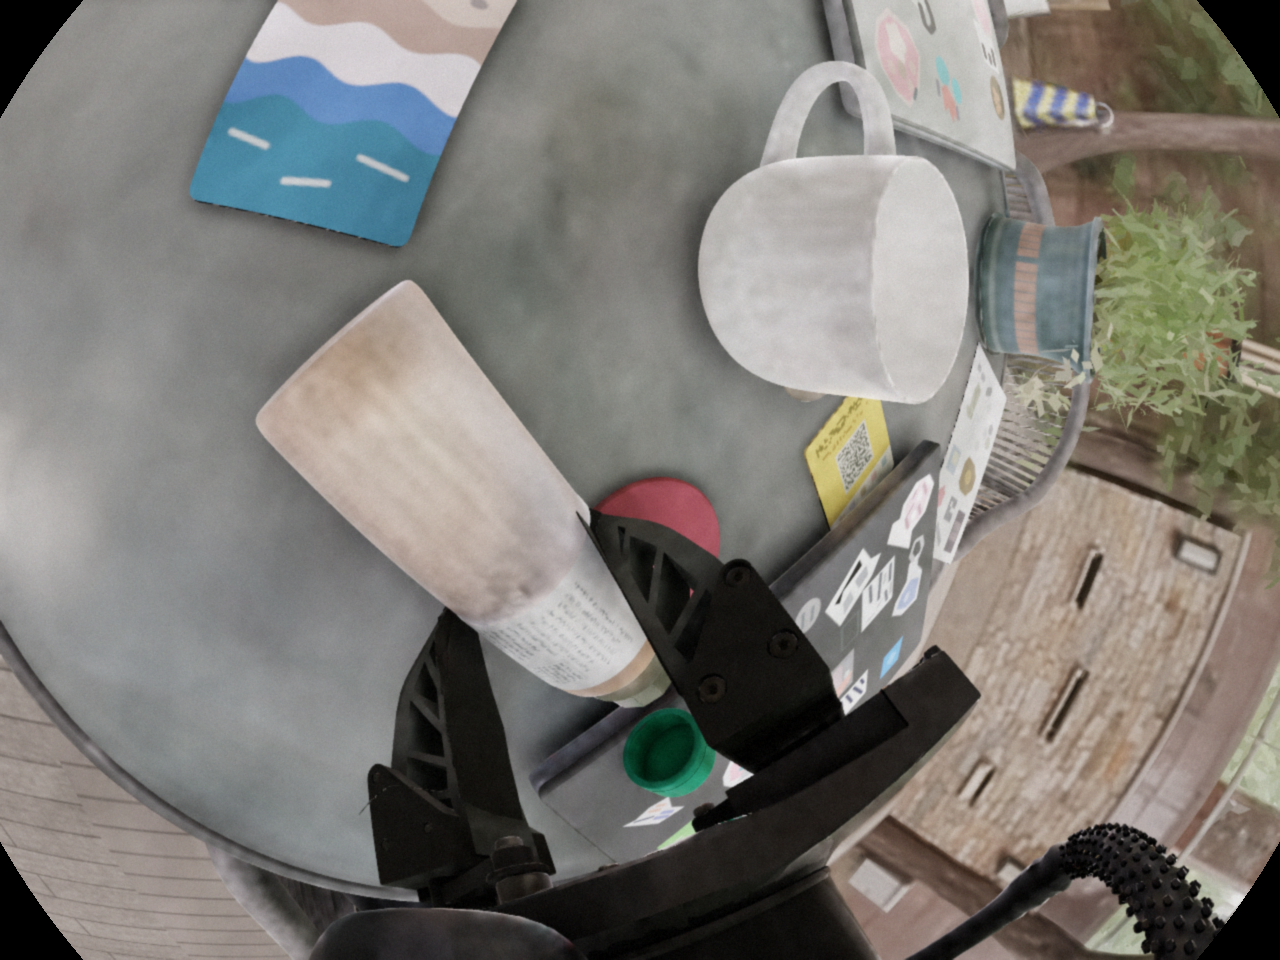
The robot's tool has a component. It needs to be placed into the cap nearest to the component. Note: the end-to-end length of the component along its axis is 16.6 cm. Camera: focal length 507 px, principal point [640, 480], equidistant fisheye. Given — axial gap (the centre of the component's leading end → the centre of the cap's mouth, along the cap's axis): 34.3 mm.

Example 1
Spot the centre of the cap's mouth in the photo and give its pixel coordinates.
[660, 747]

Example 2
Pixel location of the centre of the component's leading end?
[638, 669]

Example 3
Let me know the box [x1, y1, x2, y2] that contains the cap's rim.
[628, 714, 694, 781]

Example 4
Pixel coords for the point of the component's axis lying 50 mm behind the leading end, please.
[573, 610]

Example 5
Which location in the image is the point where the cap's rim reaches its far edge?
[638, 728]

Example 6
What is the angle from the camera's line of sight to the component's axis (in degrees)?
38 degrees

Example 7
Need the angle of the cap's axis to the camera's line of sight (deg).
38 degrees

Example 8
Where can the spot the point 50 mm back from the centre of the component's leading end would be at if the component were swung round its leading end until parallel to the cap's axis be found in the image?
[566, 602]

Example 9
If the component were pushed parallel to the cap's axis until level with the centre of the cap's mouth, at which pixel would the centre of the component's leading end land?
[677, 704]

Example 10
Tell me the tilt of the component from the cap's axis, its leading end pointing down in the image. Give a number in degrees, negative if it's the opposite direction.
-1

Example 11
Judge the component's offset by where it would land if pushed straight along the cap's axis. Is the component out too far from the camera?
Yes

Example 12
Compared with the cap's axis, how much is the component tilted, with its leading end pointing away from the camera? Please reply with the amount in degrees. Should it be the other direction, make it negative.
+7

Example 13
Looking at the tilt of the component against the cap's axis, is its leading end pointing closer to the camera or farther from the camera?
Farther

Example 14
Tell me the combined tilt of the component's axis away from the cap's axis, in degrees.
7 degrees
